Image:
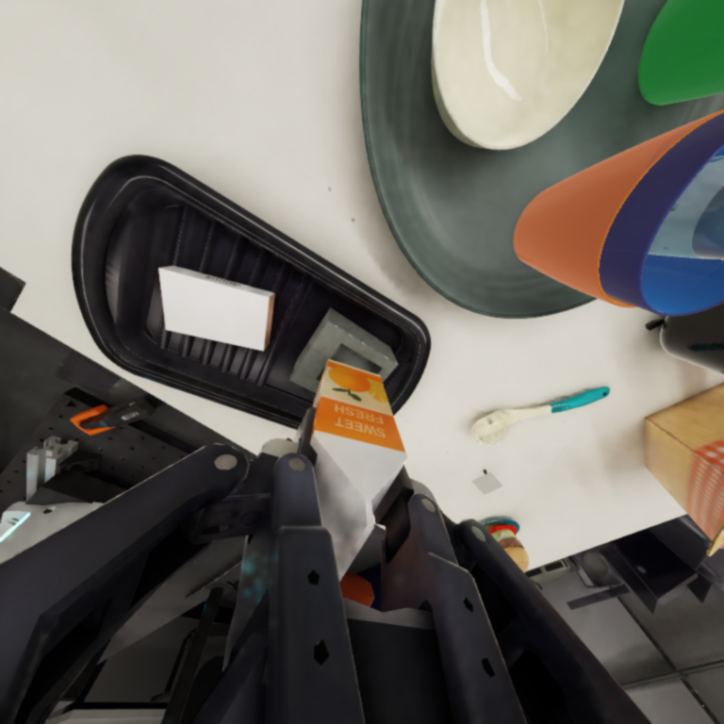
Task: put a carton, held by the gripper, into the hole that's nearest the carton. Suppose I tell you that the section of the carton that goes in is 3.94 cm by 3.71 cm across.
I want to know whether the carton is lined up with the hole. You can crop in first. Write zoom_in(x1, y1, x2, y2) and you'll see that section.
zoom_in(200, 260, 560, 620)
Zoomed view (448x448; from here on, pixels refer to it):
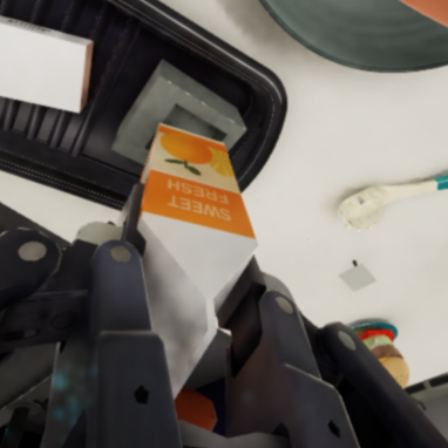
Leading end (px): [182, 159]
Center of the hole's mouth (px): [186, 141]
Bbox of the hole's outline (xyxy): [144, 103, 227, 173]
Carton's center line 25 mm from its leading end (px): [182, 184]
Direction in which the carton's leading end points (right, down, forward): [-0.07, -0.40, 0.92]
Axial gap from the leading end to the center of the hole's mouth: 20 mm
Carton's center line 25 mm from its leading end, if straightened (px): [183, 188]
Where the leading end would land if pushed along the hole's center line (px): [181, 141]
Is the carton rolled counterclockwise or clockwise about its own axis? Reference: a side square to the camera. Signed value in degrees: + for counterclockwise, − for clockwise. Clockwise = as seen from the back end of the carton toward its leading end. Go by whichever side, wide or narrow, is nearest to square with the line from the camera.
-19
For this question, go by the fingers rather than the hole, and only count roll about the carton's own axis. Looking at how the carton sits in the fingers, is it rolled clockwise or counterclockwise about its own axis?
Counterclockwise
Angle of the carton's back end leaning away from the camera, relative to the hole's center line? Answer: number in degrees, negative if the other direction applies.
-5
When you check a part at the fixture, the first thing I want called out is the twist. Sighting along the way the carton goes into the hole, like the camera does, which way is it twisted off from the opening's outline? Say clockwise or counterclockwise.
counterclockwise
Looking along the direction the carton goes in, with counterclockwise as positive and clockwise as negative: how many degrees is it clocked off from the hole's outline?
14°
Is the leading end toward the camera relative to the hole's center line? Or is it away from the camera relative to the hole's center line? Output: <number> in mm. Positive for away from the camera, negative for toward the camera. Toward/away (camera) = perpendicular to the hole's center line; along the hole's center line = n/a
0
